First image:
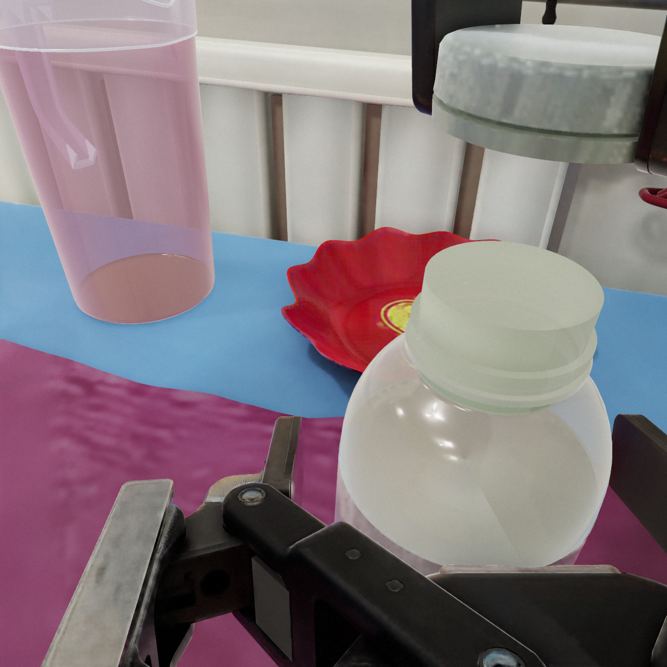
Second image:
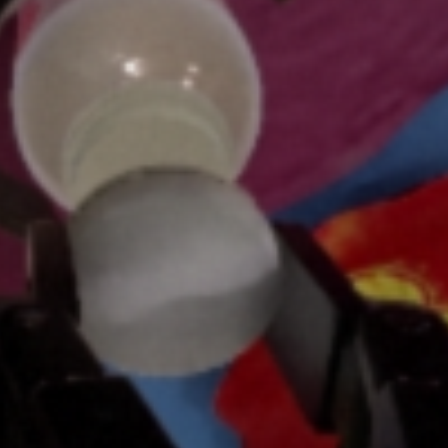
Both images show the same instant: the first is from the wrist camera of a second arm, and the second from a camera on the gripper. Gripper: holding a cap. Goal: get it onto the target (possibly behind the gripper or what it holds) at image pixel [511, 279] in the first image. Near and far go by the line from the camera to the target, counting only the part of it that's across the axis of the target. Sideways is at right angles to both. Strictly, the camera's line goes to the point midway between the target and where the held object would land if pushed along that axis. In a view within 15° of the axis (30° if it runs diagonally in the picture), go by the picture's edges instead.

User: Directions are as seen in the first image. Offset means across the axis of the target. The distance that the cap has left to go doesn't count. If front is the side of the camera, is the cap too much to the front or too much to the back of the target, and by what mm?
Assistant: Too much to the front, 3.5 mm.
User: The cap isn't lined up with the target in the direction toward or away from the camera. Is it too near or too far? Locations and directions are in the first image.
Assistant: Too near
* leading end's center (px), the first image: x=552, y=122
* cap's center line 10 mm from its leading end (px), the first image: x=568, y=55
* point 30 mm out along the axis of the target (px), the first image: x=546, y=127
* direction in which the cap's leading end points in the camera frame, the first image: [-0.02, 0.81, 0.59]
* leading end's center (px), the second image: x=162, y=257
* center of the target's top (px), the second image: x=153, y=192
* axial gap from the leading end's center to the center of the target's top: 31.8 mm
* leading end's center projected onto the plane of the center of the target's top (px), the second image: x=142, y=181
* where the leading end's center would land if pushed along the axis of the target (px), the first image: x=513, y=288
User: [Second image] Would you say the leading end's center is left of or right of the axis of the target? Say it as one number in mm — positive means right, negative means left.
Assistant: -1.5
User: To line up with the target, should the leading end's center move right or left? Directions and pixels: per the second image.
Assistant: right
